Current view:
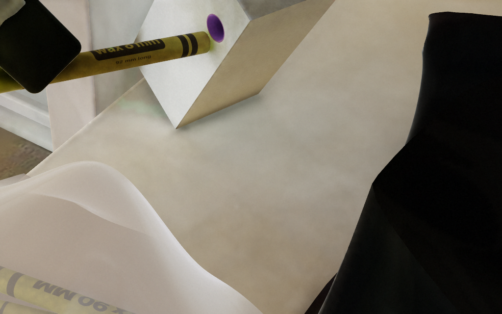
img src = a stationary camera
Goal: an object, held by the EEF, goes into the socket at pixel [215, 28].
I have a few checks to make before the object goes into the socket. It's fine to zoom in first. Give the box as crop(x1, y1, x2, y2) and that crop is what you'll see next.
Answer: crop(110, 0, 240, 130)
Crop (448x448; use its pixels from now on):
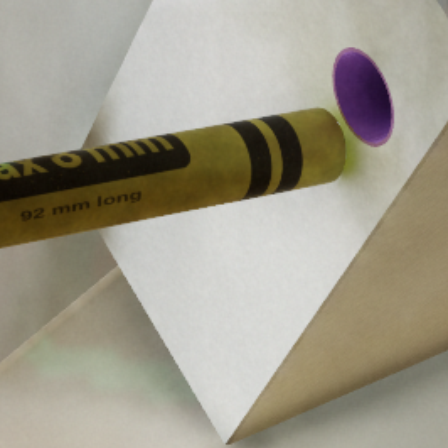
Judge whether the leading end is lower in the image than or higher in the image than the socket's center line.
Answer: Lower
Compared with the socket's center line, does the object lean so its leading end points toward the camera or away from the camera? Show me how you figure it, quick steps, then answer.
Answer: If it were straight, the object would be seen about 59° from end-on
It's seen about 53° from end-on
Its rear end leans 59 - 53 = 6° toward the camera, so its leading end points away from the camera
So: Away
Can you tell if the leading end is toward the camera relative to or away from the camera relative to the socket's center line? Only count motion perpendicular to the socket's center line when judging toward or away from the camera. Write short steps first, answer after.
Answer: Leading end at (325,144), socket at (363,97)
Gap along the axis ≈ 0.9 mm
Pushed straight in, it lands at (331,142)
Its miss has a component of 44.9 px away from the camera
Scale that way ≈ 4.95 px/mm
Offset = 44.9 / 4.95 = 9.1 mm
So: Away
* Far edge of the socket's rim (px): (340,106)
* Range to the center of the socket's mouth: 29.8 cm
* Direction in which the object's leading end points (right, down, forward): [0.75, -0.23, 0.61]
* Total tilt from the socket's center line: 10°
